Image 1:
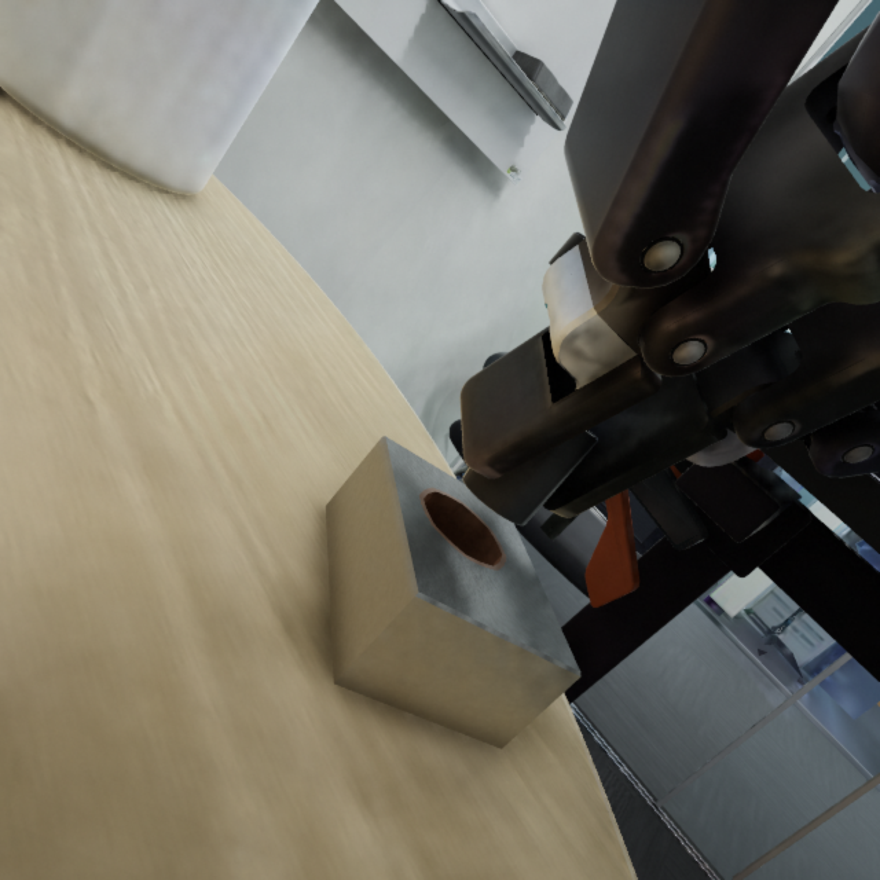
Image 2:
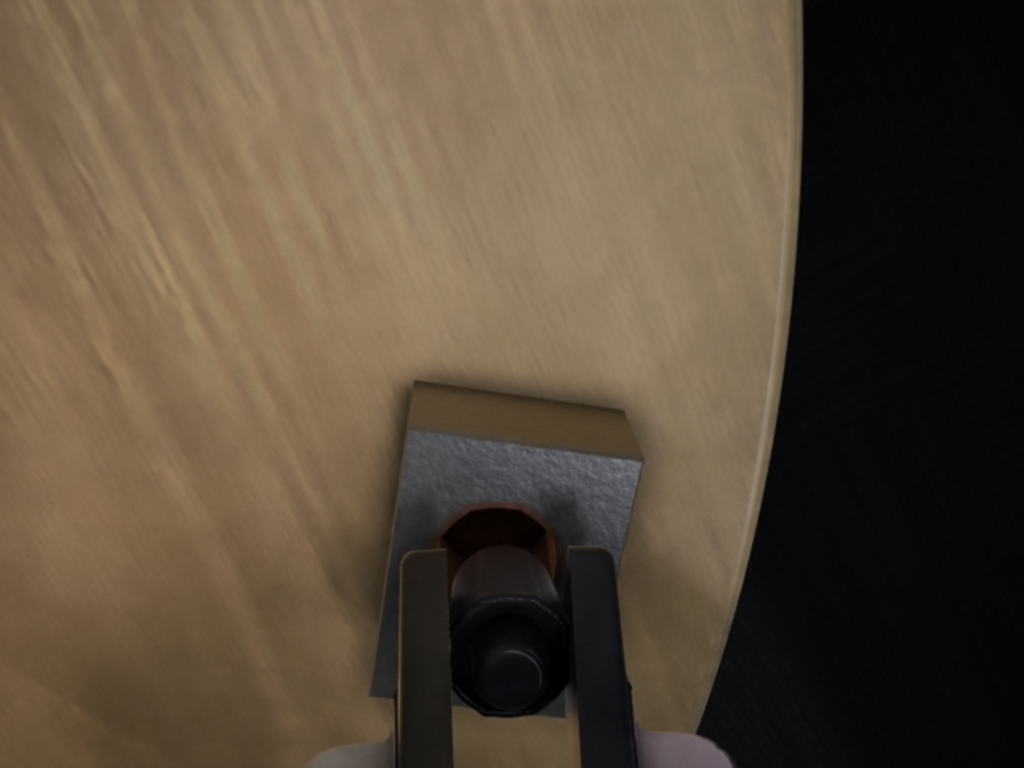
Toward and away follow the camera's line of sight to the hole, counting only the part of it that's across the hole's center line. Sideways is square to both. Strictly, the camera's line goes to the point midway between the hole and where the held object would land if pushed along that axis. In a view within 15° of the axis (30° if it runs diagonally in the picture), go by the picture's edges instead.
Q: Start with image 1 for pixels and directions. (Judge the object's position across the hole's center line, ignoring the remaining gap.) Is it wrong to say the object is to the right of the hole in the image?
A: No
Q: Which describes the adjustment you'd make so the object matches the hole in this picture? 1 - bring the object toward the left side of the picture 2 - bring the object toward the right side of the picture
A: 1
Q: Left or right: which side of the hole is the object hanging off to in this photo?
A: right
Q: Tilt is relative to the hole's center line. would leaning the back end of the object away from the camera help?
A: no
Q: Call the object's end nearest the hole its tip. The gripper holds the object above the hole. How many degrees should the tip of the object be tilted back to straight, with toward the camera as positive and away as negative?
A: -7°
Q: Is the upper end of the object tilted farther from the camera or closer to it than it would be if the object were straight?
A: farther
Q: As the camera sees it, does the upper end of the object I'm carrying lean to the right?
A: No
